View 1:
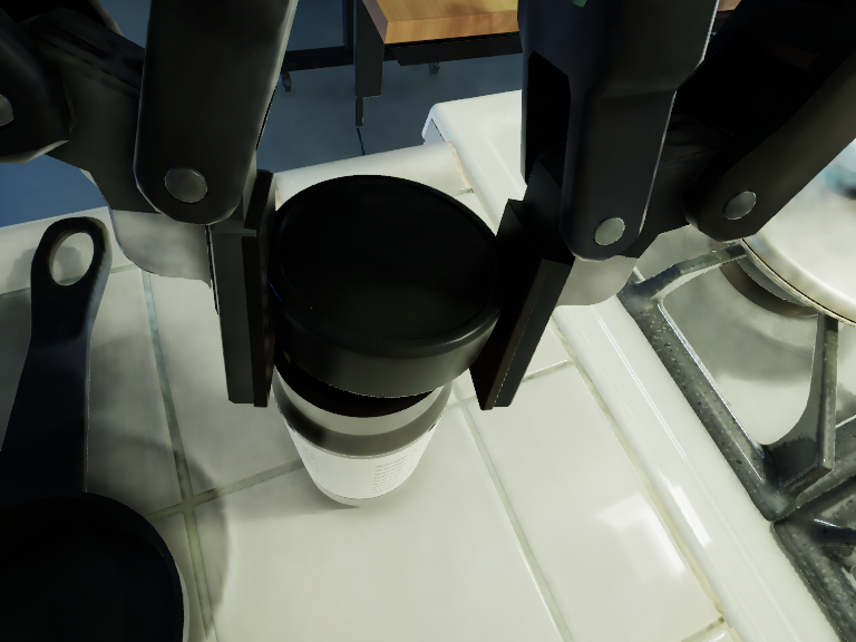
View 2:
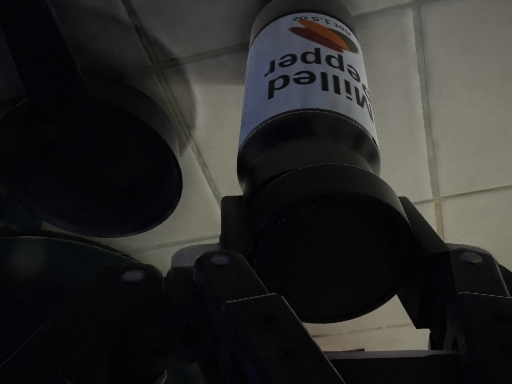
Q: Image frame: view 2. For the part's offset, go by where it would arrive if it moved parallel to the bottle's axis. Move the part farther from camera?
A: Yes

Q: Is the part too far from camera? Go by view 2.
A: No

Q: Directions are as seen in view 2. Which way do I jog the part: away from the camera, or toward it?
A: away

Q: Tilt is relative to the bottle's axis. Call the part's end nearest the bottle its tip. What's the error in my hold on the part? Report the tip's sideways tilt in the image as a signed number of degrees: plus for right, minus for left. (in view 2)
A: -6°

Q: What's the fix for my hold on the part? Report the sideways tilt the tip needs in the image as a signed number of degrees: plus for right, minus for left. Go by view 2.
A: 6°

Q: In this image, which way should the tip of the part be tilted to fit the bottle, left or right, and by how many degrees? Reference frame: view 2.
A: Right, 6 degrees

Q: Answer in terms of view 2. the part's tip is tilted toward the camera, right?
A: no

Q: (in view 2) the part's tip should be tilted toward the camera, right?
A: yes

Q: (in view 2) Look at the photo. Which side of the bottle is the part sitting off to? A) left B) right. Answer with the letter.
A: B

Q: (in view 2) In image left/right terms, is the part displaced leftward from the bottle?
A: No
